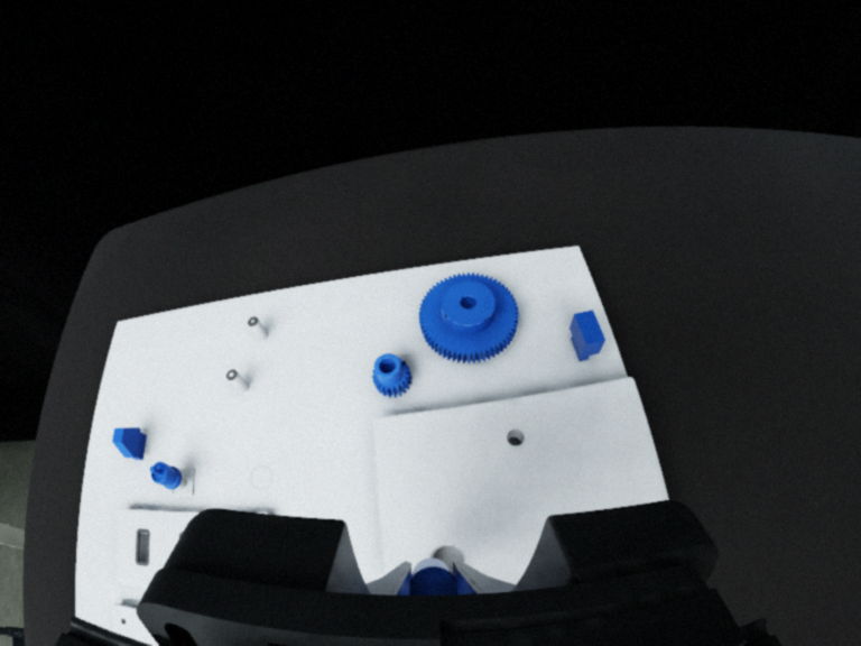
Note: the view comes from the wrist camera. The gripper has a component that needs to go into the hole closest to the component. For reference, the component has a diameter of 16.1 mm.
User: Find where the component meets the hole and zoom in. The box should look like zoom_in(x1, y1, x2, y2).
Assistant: zoom_in(360, 510, 480, 630)
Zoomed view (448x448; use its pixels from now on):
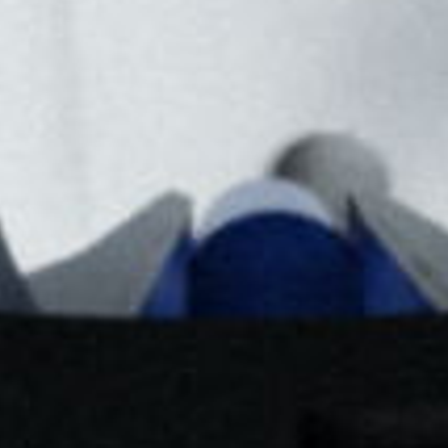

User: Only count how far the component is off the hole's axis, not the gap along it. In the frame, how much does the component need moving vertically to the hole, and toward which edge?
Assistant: 7.3 mm, toward the top edge

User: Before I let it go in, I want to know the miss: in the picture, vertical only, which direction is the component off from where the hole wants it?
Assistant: Down

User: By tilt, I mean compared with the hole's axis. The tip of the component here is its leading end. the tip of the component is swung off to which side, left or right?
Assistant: left

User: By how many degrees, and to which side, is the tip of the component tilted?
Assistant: 6° to the left

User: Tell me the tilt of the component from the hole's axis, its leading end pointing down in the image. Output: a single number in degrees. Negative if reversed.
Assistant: -5

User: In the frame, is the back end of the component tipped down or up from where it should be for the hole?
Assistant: down
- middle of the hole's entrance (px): (325, 187)
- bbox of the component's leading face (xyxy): [196, 177, 336, 309]
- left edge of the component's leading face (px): (196, 243)
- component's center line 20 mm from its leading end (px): (269, 262)
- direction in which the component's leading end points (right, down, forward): [-0.01, 0.46, 0.89]

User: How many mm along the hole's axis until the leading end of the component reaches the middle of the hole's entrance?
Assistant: Unclear when looking along the axis: probably 10 to 34 mm. A side view would settle it.
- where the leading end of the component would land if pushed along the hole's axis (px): (284, 240)
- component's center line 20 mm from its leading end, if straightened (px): (247, 246)
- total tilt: 8°
